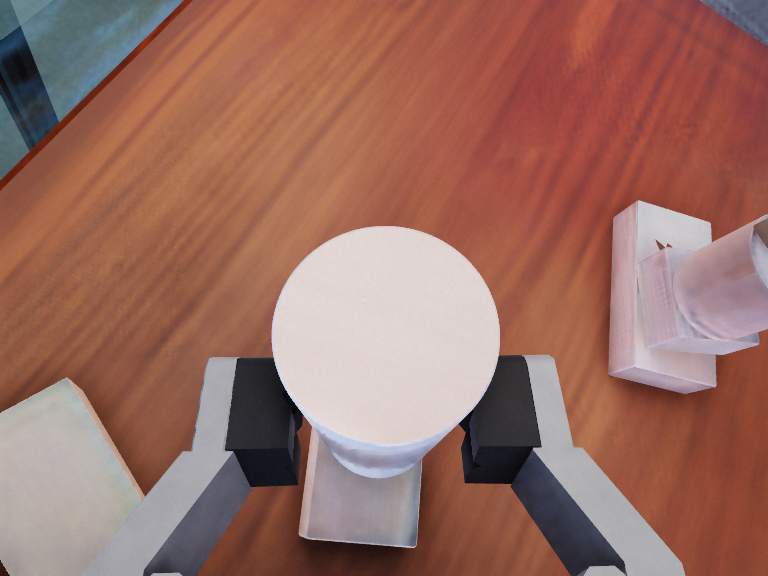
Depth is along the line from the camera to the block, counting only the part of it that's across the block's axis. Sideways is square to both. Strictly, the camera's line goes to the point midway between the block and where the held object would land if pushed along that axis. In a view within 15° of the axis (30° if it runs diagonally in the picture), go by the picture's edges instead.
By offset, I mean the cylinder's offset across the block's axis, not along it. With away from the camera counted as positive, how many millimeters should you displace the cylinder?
-0.6 mm
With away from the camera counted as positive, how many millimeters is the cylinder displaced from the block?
0.6 mm
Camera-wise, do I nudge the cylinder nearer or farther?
nearer
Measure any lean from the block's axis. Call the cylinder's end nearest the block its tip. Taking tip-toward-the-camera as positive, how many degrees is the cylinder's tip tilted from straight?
-12 degrees
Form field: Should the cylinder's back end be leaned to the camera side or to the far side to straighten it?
The back end should be leaned 12° to the far side.
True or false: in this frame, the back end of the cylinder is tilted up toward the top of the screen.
True
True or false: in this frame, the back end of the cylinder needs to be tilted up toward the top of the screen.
False
